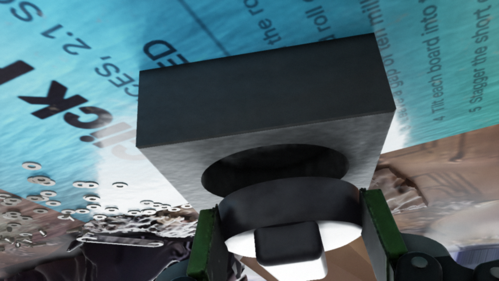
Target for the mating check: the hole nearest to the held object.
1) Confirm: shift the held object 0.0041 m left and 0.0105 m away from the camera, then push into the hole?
No. That move goes the wrong way. Move the held object 0.0041 m left and 0.0105 m towards the camera. Then slide it straight in.
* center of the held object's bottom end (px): (288, 203)
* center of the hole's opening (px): (275, 177)
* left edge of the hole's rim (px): (202, 185)
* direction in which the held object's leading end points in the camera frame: [-0.08, -0.89, 0.45]
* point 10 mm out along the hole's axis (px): (277, 199)
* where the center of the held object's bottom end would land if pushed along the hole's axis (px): (285, 184)
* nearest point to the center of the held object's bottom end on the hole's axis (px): (277, 196)
